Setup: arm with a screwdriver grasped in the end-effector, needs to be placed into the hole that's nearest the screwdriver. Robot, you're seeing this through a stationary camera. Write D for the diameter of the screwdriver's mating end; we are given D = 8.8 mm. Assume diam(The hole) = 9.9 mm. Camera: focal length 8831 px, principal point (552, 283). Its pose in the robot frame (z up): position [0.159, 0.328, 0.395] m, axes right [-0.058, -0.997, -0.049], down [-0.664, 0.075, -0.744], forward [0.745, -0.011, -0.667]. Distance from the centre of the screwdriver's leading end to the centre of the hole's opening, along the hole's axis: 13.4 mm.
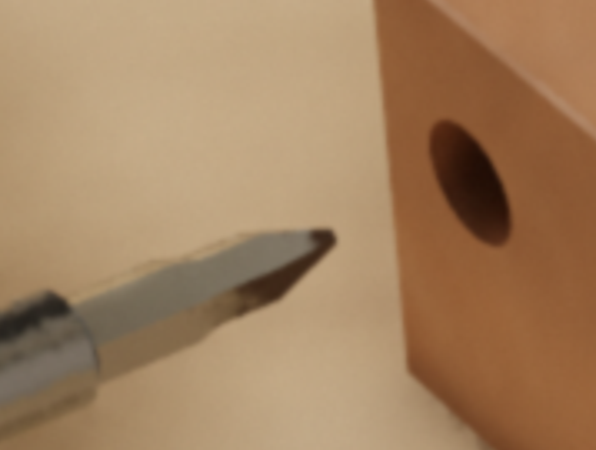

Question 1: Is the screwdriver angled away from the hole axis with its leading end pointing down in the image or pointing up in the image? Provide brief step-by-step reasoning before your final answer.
Leading end at (331, 236)
20 mm back along its center line: (90, 337)
If it were straight, that would be at (92, 359)
The difference has a component of 20.9 px up in the image
At about 14.62 px/mm, that's 20.9 / 14.62 = 1.4 mm
Its rear end leans asin(1.4 / 20) = 4° that way, so its leading end points down in the image
So: down
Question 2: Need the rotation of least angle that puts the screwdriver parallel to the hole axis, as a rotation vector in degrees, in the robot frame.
[-5, -3, 0]
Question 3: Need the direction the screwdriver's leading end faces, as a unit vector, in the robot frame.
[0.53, -0.84, -0.09]
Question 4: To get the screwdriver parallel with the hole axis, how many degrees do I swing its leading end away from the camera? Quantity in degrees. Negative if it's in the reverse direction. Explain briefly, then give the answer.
Leading end at (331, 236)
20 mm back along its center line: (90, 337)
If it were straight, that would be at (92, 359)
The difference has a component of 6.6 px towards the camera
At about 5.38 px/mm, that's 6.6 / 5.38 = 1.2 mm
Its rear end leans asin(1.2 / 20) = 3° that way, so its leading end points away from the camera
So: -3
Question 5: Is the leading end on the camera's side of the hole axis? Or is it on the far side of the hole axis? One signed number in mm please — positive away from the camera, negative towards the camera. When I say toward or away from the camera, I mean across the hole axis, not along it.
-4.8
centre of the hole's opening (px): (470, 183)
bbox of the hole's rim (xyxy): [429, 120, 511, 246]
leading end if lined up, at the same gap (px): (314, 263)
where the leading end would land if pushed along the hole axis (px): (487, 155)
